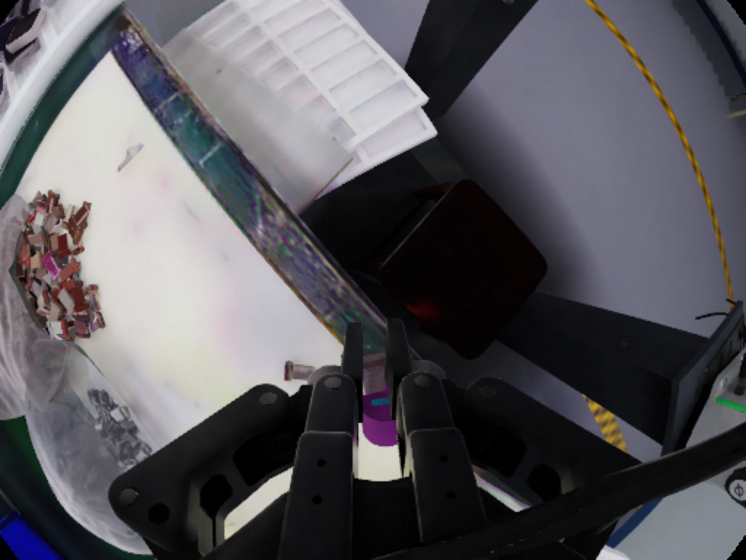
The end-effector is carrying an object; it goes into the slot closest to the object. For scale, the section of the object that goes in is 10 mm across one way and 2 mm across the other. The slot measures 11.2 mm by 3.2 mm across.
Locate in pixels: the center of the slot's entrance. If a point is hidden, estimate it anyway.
x=385, y=400
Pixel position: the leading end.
x=374, y=392
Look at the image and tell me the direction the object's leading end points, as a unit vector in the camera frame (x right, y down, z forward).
[0.03, 0.95, 0.30]
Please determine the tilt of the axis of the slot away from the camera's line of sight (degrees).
39°
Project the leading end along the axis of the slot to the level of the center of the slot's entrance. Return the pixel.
x=375, y=402
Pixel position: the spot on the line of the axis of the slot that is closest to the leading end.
x=384, y=390
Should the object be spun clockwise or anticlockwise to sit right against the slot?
clockwise
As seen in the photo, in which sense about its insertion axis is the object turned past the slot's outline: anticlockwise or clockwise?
anticlockwise
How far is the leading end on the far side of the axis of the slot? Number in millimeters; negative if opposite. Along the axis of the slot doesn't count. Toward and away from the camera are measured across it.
-0.6
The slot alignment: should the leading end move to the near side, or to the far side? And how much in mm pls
Far side, 0.6 mm
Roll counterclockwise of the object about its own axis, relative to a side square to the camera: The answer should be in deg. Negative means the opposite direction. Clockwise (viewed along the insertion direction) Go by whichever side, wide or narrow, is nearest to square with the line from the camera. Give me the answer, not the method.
+19
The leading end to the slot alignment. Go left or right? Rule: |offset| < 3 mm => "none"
Right
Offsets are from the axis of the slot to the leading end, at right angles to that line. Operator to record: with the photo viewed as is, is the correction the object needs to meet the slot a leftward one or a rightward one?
Rightward
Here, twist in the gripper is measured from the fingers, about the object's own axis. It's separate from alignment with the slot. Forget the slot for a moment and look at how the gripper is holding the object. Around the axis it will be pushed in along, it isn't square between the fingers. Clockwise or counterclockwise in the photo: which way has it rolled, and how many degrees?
counterclockwise, 19 degrees
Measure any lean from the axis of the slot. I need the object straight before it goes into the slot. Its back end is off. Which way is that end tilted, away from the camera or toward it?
Away from the camera.
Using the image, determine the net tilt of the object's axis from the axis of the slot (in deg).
11°
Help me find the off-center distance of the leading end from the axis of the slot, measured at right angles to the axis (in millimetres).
4.9 mm
